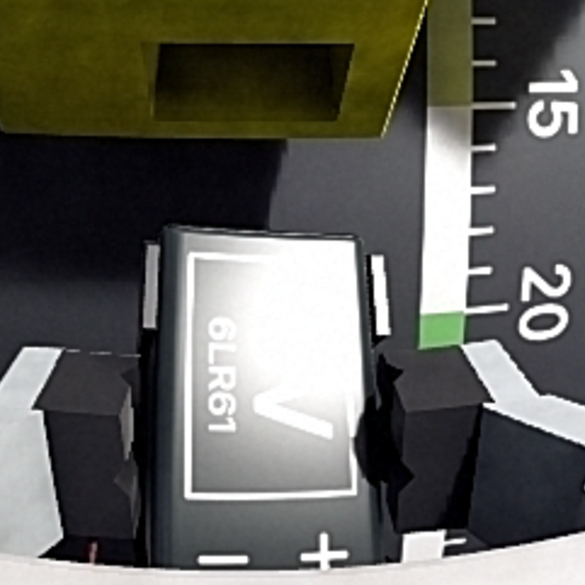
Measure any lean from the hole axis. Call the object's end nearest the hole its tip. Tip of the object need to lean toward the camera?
No
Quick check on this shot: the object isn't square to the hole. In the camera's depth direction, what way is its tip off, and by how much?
Toward the camera, 3.0°
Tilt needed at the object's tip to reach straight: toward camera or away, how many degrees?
Away, 3.0°
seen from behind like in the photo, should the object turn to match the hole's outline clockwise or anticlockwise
anticlockwise
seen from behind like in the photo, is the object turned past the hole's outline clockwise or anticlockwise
clockwise
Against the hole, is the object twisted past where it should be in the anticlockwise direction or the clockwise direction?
clockwise
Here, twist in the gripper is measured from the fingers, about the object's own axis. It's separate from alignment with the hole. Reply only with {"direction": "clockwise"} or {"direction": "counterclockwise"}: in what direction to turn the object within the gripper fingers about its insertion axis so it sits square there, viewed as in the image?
{"direction": "counterclockwise"}
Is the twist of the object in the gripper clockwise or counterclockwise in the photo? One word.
clockwise
